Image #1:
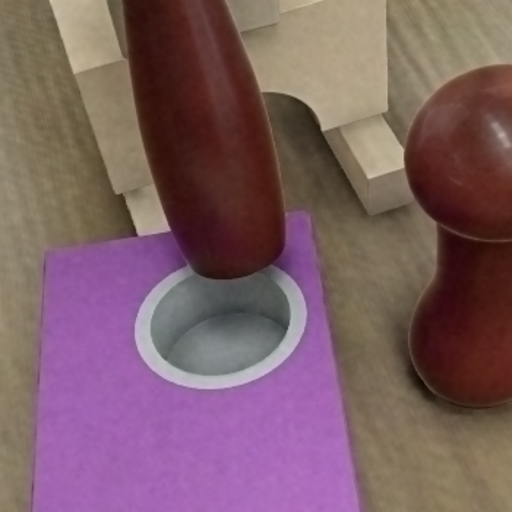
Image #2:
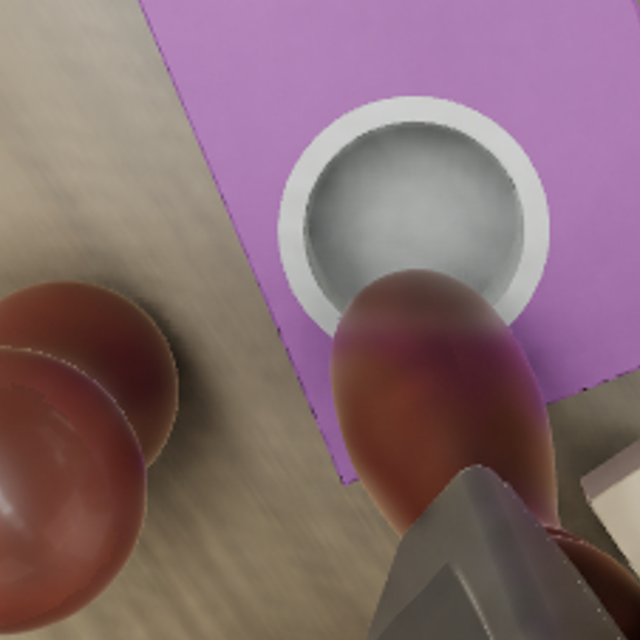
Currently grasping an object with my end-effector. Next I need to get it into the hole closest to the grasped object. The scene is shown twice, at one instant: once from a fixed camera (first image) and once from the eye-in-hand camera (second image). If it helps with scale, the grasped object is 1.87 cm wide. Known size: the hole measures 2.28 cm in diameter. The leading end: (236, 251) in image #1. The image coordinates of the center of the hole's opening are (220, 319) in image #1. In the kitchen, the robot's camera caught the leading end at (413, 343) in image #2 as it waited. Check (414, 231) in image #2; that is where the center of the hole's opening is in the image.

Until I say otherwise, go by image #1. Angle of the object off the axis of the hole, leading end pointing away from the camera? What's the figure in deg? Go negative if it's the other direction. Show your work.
Leading end at (236, 251)
30 mm back along its center line: (189, 67)
If it were straight, that would be at (202, 86)
The difference has a component of 26.2 px farther from the camera
At about 4.42 px/mm, that's 26.2 / 4.42 = 5.9 mm
Its rear end leans asin(5.9 / 30) = 11° that way, so its leading end points closer to the camera
=> -11

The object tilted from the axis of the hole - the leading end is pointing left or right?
right

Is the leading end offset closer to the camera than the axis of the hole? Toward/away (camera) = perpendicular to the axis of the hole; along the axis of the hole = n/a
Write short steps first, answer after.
Leading end at (236, 251), hole at (220, 319)
Gap along the axis ≈ 4.4 mm
Pushed straight in, it lands at (240, 270)
Its miss has a component of 42.6 px farther from the camera
Scale that way ≈ 4.49 px/mm
Offset = 42.6 / 4.49 = 9.5 mm
=> no
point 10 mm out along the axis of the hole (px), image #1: (208, 274)
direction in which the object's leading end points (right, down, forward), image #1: [0.18, 0.67, 0.72]
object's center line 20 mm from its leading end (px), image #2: (443, 420)
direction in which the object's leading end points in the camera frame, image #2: [-0.19, -0.33, 0.92]
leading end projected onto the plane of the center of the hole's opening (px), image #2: (412, 334)
